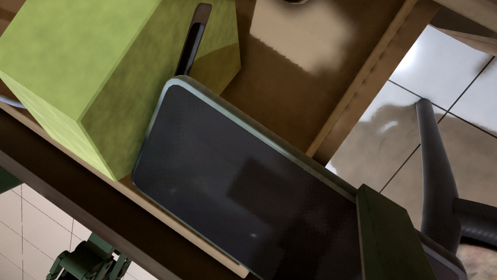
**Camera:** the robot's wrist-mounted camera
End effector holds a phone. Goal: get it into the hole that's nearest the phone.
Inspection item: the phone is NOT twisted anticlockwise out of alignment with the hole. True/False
True

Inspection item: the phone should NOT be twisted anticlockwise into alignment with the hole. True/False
False

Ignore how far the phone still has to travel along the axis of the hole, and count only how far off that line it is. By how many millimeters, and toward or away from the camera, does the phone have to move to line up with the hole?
2.9 mm away from the camera.

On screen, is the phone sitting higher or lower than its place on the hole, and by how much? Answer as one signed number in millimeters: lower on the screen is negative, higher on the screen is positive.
-26.7 mm

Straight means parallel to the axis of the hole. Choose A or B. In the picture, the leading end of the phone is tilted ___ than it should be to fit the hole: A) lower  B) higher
B

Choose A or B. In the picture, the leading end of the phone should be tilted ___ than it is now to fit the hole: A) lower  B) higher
A

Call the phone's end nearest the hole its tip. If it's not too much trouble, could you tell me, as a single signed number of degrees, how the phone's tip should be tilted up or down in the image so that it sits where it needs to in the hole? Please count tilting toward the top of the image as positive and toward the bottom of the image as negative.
-2°

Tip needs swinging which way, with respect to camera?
Away from the camera.

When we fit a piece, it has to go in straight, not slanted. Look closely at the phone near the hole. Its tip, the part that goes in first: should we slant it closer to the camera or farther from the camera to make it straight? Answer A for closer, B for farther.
B

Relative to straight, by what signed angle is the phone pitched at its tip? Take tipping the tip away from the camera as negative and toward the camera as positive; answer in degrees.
+3°
